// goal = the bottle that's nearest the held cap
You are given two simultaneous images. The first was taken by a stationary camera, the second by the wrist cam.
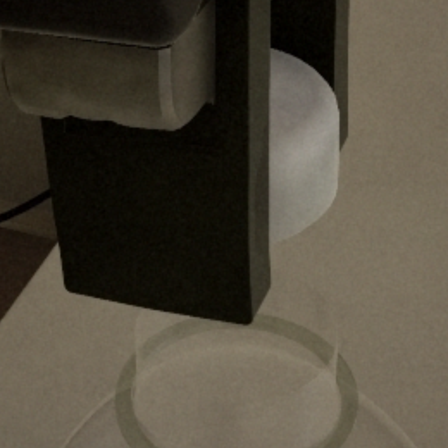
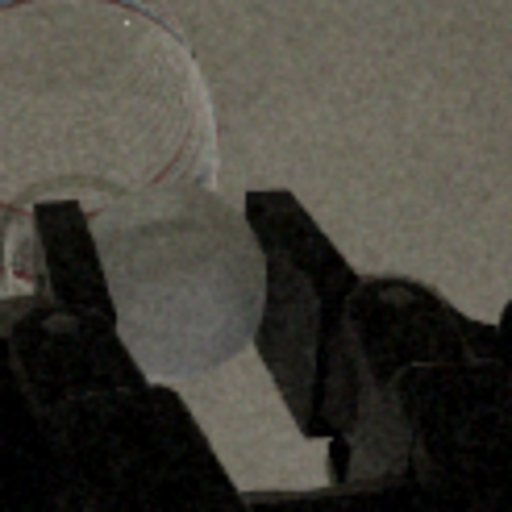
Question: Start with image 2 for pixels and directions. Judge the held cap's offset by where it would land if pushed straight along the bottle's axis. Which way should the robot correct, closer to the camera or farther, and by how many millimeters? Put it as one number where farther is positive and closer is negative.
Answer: +5 mm
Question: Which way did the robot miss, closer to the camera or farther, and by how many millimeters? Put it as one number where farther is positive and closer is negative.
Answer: -5 mm
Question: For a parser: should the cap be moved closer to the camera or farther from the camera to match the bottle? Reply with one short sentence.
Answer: It should be moved farther from the camera.
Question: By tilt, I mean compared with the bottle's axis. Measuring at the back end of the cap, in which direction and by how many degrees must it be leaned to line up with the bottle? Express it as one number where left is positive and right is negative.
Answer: +5°
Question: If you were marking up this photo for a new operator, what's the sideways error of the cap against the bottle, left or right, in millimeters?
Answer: Right, 14 mm
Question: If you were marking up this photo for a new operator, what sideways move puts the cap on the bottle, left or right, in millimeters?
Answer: Left, 14 mm
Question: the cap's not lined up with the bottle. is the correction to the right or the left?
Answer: to the left
